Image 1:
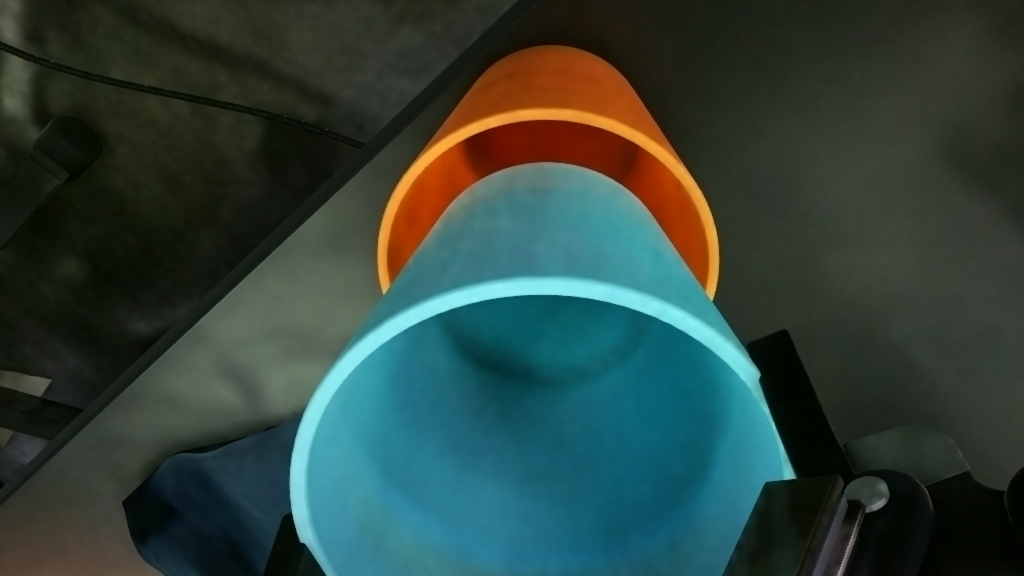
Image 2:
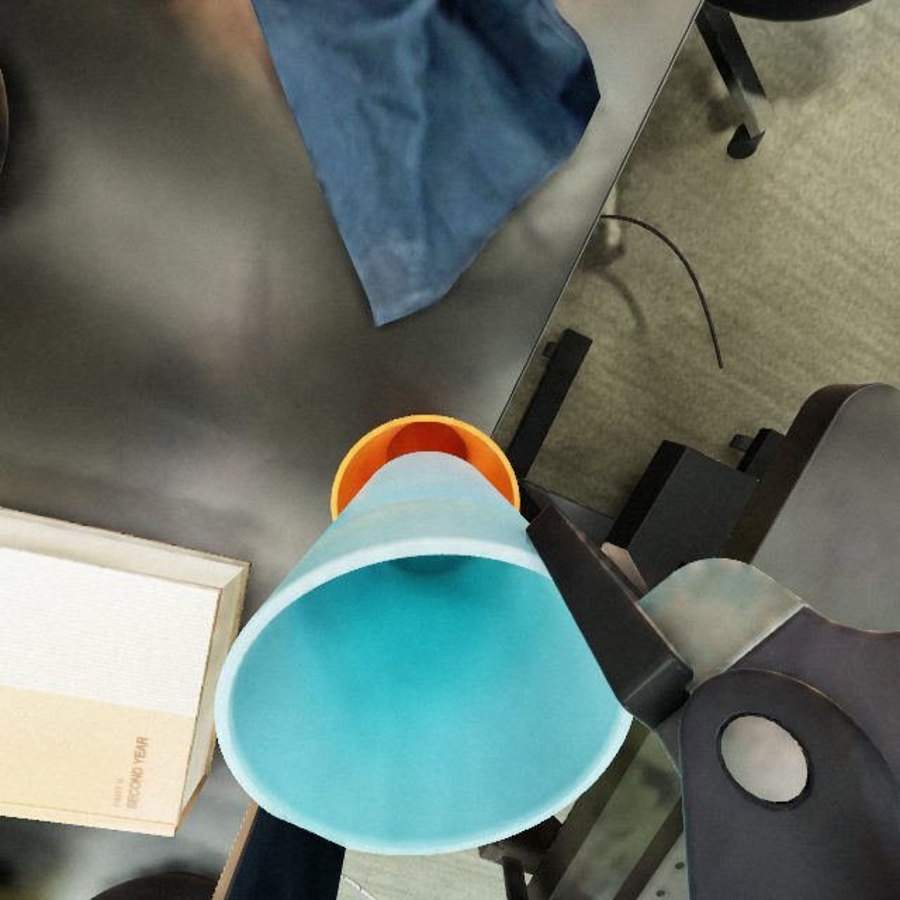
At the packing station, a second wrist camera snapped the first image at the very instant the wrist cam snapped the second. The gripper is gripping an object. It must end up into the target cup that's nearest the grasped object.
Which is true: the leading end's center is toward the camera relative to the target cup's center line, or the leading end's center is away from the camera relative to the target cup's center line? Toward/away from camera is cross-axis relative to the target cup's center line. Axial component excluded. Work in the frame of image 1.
Toward
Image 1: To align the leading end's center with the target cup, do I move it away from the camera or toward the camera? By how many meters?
Away, 0.0010 m
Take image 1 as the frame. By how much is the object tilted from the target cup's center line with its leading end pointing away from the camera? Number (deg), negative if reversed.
5
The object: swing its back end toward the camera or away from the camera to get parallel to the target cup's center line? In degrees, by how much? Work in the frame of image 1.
Away, 5°
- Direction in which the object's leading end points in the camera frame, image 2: [-0.08, -0.30, 0.95]
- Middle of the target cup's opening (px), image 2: (426, 508)
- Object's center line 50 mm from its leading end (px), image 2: (431, 599)
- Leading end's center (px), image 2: (427, 515)
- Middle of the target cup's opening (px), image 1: (547, 270)
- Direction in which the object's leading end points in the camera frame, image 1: [0.04, -0.44, 0.90]
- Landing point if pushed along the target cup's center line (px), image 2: (427, 510)
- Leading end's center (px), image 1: (546, 276)
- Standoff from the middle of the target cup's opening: 0.0044 m
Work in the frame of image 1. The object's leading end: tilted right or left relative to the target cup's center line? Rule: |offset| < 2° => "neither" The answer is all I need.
neither
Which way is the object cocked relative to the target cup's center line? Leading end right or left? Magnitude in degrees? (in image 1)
Left, 1°
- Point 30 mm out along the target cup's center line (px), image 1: (544, 342)
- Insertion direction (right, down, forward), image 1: [0.05, -0.51, 0.86]
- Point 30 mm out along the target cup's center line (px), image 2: (426, 542)
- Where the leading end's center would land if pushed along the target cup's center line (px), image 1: (546, 266)
